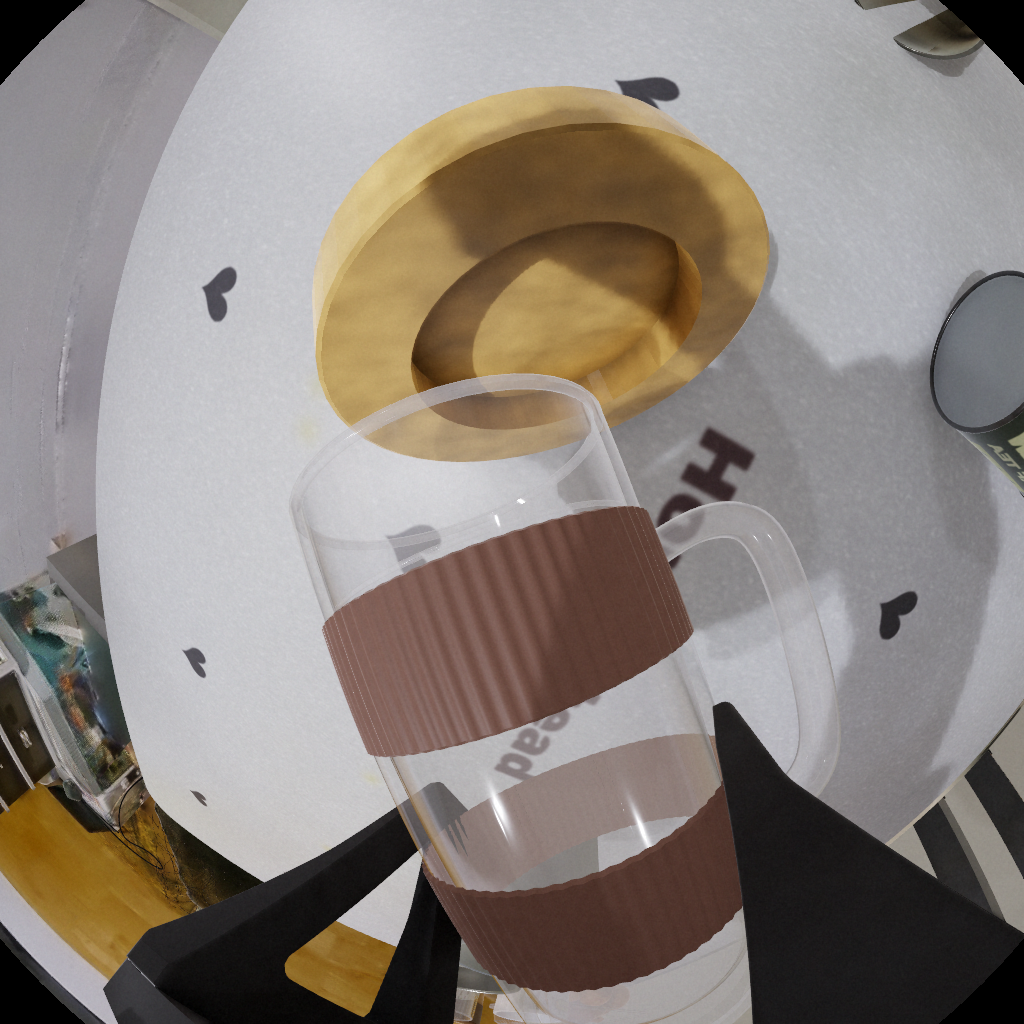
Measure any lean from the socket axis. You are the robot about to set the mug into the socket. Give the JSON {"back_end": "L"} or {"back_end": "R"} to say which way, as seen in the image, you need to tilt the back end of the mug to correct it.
{"back_end": "L"}

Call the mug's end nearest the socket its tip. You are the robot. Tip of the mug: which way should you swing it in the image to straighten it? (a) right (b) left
a

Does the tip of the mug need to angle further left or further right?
Further right

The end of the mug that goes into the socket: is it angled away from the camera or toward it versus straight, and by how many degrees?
Toward the camera, 1.9°

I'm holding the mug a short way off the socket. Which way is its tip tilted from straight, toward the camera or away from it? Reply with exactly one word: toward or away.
toward

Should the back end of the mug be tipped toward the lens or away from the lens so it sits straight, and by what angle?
Toward the lens, 1.9°

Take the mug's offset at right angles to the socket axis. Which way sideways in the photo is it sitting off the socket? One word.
left

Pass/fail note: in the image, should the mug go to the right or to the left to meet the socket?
To the right

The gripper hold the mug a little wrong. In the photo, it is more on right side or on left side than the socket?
Left side

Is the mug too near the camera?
No
